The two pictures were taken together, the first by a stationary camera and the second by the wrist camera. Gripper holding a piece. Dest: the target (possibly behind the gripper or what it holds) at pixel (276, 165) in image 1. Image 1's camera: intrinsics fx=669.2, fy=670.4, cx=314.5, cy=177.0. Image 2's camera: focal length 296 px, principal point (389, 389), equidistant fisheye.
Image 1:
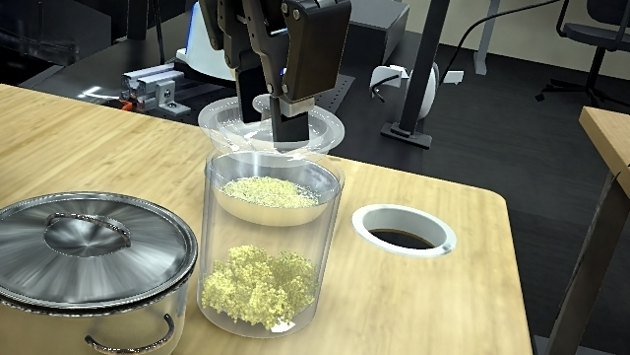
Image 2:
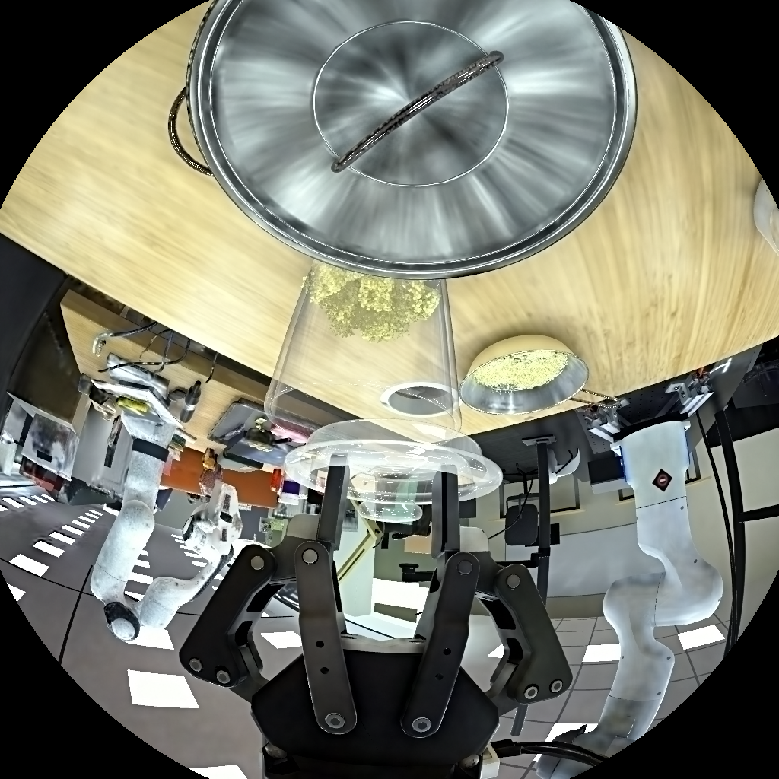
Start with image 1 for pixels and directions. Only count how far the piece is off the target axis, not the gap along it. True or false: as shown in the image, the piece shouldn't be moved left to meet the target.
True
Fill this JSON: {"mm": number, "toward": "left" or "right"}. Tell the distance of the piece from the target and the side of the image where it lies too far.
{"mm": 6, "toward": "left"}
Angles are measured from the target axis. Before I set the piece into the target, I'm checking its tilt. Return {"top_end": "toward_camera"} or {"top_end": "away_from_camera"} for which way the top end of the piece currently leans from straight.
{"top_end": "toward_camera"}
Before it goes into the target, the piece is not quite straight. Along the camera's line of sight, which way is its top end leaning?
Toward the camera
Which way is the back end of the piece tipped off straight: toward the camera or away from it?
The back end is tipped toward the camera.
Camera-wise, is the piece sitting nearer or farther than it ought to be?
farther
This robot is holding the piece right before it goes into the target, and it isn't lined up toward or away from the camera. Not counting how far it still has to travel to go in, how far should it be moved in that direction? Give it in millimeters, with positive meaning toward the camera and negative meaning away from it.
+14 mm
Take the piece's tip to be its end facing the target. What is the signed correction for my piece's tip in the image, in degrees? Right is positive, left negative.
-2°
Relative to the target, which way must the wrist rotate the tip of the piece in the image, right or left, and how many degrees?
Left, 2 degrees
